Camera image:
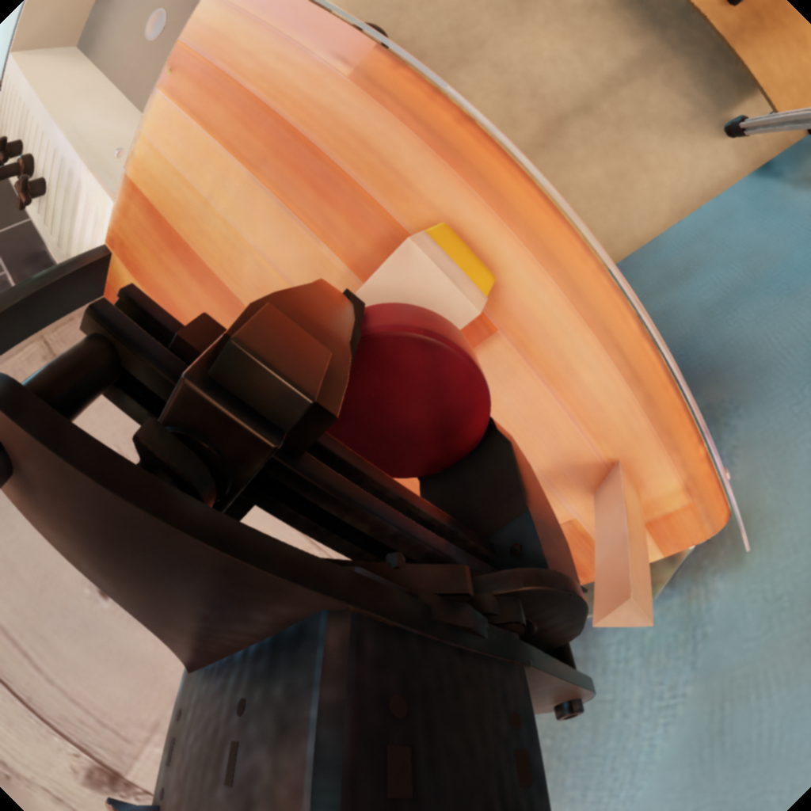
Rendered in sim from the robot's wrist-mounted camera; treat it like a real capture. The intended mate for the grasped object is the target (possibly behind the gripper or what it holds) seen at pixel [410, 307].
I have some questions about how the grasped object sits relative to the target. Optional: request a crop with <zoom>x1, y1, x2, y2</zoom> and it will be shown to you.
<zoom>180, 130, 570, 520</zoom>
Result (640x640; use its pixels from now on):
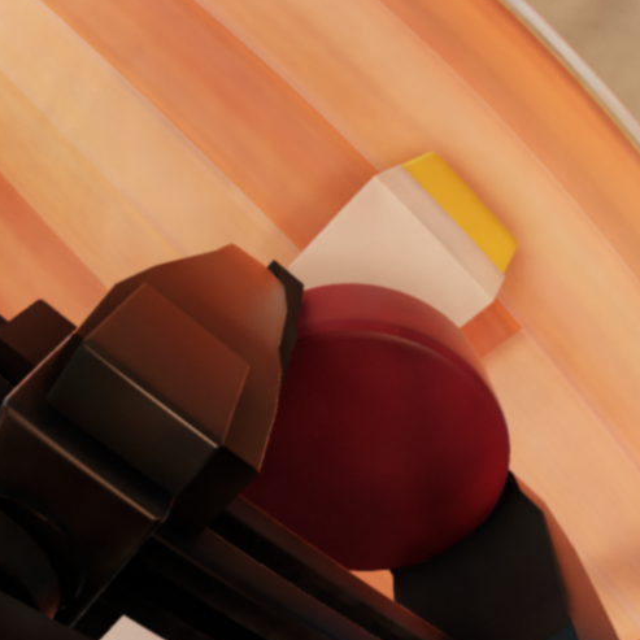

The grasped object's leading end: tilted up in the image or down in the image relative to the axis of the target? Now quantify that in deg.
up, 1°

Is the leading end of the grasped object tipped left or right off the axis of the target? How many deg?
left, 17°

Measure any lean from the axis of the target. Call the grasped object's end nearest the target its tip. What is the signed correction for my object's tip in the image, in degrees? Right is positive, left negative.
17°

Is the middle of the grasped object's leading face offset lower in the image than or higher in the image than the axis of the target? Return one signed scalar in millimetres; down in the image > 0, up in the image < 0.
10.3

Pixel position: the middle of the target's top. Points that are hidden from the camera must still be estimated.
[377, 290]

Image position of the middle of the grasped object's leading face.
[354, 407]

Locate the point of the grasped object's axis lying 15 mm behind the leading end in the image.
[347, 467]

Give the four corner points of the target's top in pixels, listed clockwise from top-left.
[374, 173], [495, 302], [380, 393], [272, 282]

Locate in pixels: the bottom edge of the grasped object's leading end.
[356, 509]

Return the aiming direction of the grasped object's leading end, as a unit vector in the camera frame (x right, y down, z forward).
[0.05, -0.58, 0.81]

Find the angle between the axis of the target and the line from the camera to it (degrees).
27°

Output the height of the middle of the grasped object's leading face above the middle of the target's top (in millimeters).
22.6 mm

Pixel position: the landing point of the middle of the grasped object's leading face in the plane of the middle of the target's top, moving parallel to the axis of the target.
[399, 346]

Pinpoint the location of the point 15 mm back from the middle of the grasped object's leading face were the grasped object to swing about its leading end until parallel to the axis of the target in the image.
[315, 461]

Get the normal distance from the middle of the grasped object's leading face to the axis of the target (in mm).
11.1 mm
